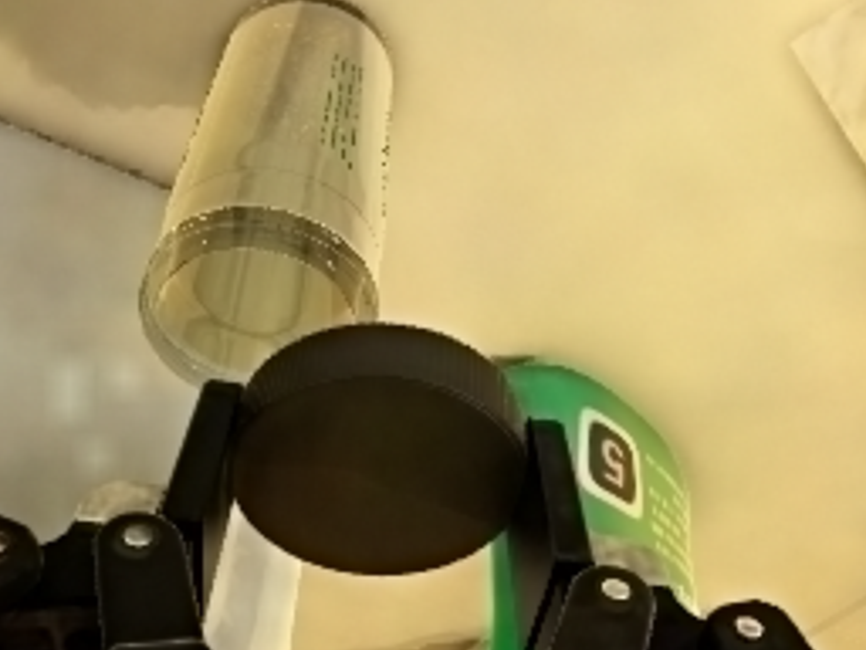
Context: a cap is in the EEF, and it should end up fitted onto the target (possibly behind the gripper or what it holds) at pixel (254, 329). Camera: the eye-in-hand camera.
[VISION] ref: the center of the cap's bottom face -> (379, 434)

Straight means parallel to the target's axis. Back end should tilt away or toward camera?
away

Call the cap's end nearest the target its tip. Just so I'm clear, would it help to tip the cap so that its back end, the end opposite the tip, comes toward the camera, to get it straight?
No

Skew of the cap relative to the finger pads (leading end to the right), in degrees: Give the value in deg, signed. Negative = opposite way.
-1.6

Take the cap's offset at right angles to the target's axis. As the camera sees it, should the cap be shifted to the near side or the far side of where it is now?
the near side

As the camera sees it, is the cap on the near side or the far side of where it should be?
the far side
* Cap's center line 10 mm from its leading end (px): (378, 475)
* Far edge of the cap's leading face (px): (362, 525)
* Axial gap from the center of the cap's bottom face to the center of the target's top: 19 mm
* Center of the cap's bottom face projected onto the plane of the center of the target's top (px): (383, 357)
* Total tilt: 5.6 degrees
